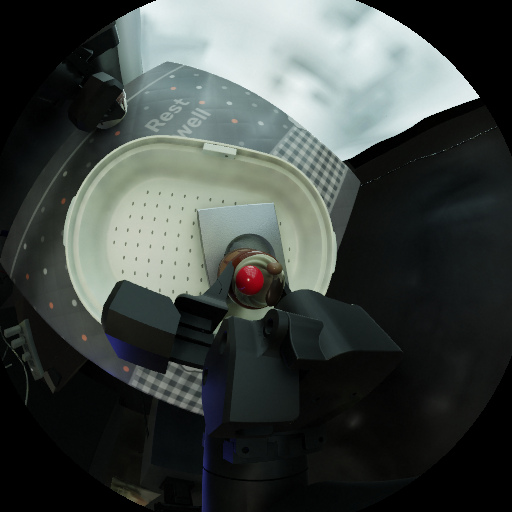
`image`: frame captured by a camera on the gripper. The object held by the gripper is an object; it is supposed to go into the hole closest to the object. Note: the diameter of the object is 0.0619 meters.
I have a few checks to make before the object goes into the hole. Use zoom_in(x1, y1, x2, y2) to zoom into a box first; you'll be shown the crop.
zoom_in(180, 190, 330, 340)
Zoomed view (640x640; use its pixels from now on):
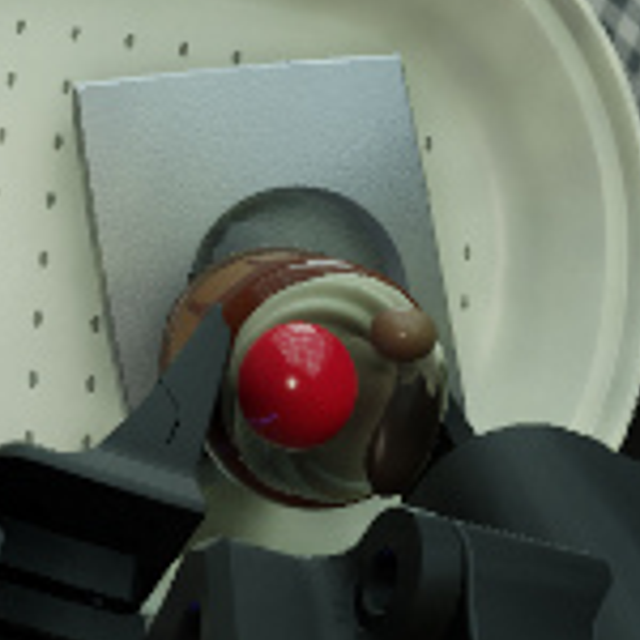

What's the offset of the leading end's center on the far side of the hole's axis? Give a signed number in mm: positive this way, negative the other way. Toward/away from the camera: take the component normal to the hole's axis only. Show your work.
Leading end at (276, 362), hole at (303, 300)
Gap along the axis ≈ 3.7 mm
Pushed straight in, it lands at (272, 362)
Its miss has a component of 32.9 px towards the camera
Scale that way ≈ 3.56 px/mm
Offset = 32.9 / 3.56 = 9.2 mm
So: -9.2

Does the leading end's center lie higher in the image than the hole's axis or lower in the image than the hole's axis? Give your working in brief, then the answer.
Leading end at (276, 362), hole at (303, 300)
Gap along the axis ≈ 3.7 mm
Pushed straight in, it lands at (272, 362)
Its miss has a component of 60.5 px down in the image
Scale that way ≈ 3.72 px/mm
Offset = 60.5 / 3.72 = 16.3 mm
So: lower

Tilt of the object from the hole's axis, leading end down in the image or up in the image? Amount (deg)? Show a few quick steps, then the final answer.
Leading end at (276, 362)
50 mm back along its center line: (335, 391)
If it were straight, that would be at (343, 369)
The difference has a component of 21.1 px down in the image
At about 4.88 px/mm, that's 21.1 / 4.88 = 4.3 mm
Its rear end leans asin(4.3 / 50) = 5° that way, so its leading end points up in the image
So: up, 5 degrees
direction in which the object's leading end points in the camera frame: [-0.30, -0.02, 0.95]
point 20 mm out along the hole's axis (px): (328, 297)
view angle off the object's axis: 15 degrees
